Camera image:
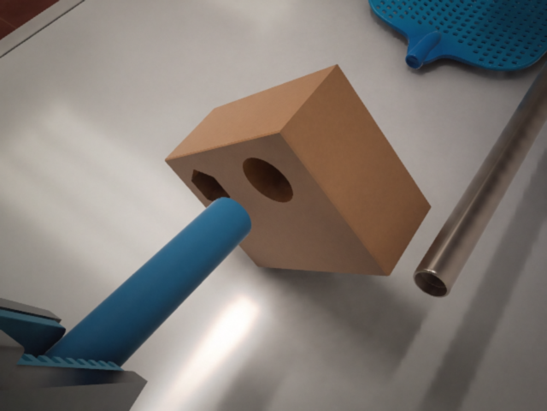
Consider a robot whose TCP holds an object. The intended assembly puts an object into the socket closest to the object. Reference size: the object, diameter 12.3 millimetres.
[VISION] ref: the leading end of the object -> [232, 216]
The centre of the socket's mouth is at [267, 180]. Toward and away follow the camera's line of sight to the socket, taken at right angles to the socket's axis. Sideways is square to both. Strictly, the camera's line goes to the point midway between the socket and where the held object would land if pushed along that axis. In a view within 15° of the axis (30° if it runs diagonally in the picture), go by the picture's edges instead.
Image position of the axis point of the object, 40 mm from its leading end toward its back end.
[124, 321]
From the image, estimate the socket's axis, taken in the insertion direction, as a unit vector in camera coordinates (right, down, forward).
[0.55, -0.70, 0.45]
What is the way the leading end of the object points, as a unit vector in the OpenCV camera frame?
[0.52, -0.54, 0.66]
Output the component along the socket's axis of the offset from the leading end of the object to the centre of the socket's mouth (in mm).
16.8 mm
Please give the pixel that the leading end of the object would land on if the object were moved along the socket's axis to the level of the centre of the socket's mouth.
[268, 172]
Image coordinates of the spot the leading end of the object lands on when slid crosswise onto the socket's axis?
[231, 223]
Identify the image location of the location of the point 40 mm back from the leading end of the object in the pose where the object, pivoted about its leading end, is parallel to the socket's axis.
[128, 342]
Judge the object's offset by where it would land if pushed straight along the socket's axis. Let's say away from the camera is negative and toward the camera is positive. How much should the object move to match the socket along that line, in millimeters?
-4.0 mm
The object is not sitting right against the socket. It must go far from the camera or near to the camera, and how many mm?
Far from the camera, by 4.0 mm.
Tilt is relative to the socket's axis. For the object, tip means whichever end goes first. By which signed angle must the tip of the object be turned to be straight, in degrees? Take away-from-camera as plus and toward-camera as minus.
-14°
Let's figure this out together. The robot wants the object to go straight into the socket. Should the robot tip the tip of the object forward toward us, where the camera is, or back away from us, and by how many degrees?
Forward toward us, 14 degrees.
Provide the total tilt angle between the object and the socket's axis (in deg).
15 degrees
